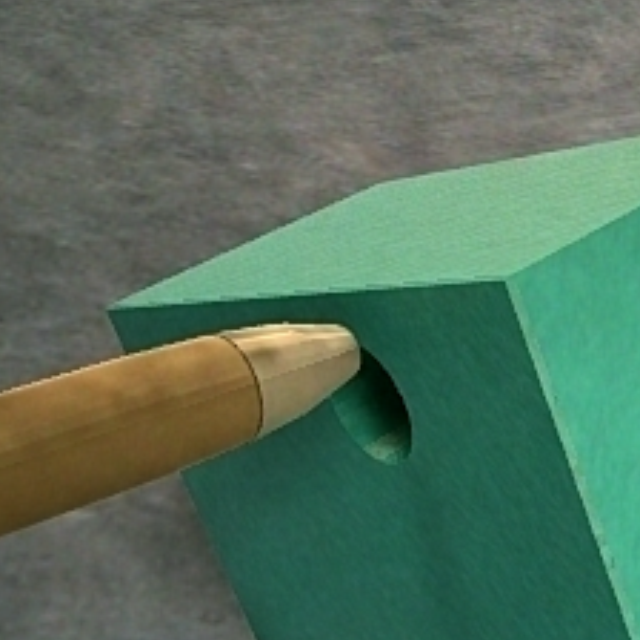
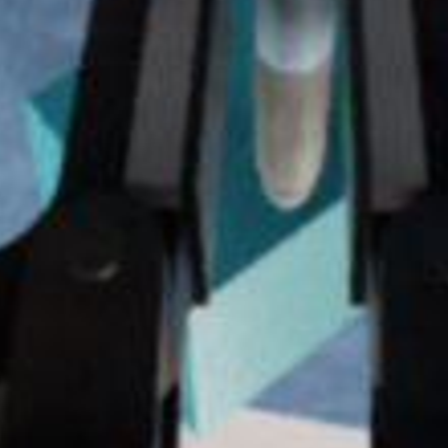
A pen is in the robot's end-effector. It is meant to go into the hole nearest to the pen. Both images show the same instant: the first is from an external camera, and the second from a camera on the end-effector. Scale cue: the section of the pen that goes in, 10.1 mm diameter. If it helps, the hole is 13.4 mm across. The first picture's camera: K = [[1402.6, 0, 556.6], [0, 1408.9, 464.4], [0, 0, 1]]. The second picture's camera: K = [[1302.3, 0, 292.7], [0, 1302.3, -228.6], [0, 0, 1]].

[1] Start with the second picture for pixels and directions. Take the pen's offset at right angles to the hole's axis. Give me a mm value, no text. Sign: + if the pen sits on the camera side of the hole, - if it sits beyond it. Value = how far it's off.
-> 9.0
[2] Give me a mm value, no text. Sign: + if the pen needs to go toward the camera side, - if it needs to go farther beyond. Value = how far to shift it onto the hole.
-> -9.0
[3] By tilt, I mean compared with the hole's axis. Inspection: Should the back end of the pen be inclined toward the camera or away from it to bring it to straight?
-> The back end should be inclined 11.9° away from the camera.
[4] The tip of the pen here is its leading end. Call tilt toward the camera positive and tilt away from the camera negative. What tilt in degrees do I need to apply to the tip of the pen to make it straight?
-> +11.9°
